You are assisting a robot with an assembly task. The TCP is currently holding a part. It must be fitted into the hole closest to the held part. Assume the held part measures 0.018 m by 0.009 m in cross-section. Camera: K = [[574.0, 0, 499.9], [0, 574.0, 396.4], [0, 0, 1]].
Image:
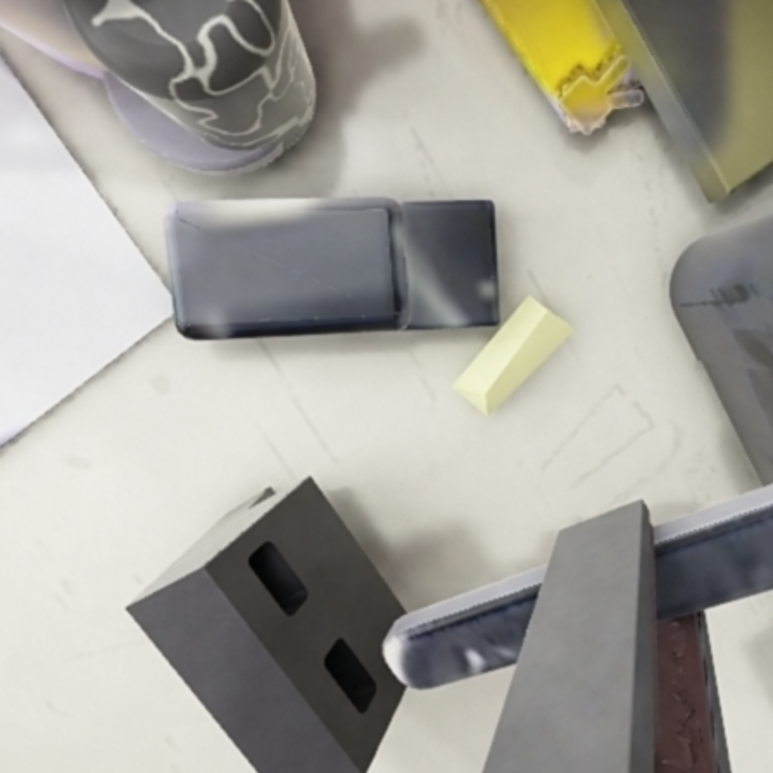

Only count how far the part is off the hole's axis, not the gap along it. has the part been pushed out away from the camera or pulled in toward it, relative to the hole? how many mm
pulled in toward the camera, 3.2 mm
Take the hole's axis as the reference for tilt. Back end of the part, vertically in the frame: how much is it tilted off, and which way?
2°, down
